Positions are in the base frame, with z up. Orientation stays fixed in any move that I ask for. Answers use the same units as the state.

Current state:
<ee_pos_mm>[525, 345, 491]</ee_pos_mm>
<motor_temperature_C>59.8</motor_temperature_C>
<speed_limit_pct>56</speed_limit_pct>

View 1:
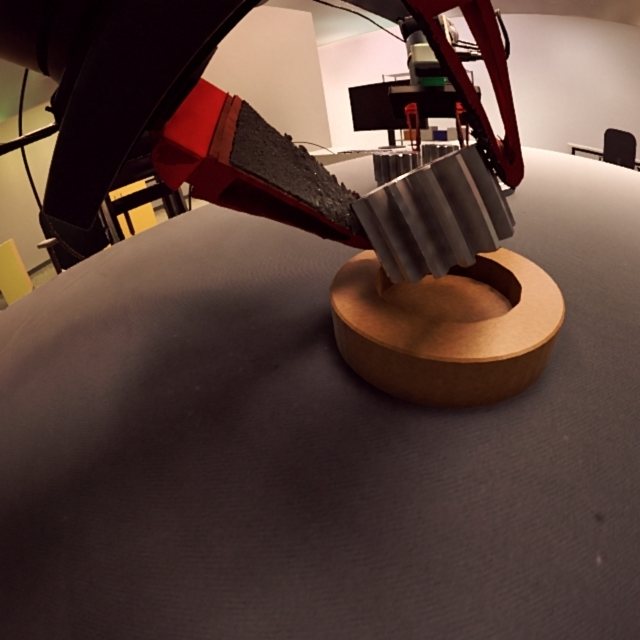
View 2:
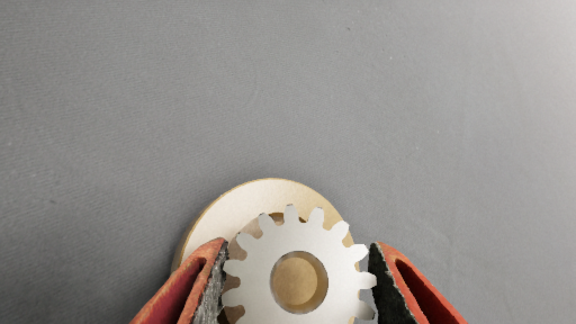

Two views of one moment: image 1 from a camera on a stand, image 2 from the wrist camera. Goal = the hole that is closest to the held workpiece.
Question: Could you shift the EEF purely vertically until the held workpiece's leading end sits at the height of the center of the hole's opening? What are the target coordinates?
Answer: [525, 345, 480]
